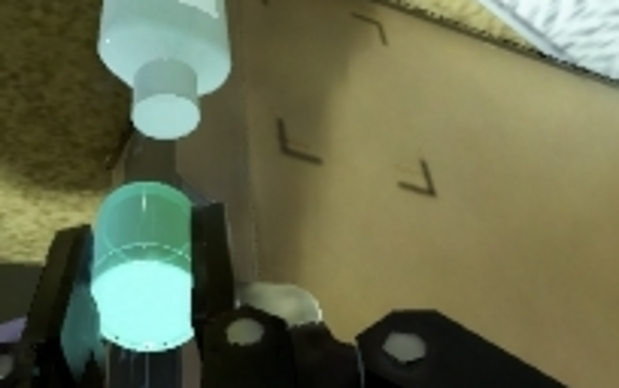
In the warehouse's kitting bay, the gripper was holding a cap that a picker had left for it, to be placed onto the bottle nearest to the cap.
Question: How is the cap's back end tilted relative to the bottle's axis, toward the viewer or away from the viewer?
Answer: toward
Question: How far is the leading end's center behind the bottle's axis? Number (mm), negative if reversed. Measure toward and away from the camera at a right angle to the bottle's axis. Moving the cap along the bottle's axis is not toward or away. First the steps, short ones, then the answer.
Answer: Leading end at (147, 223), bottle at (165, 117)
Gap along the axis ≈ 32.7 mm
Pushed straight on, it lands at (149, 112)
Its miss has a component of 4.4 px toward the viewer
Scale that way ≈ 2.55 px/mm
Offset = 4.4 / 2.55 = 1.7 mm
=> -1.7
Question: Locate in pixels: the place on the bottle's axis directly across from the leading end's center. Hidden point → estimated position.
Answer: (165, 227)
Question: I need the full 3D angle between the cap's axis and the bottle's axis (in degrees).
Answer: 21
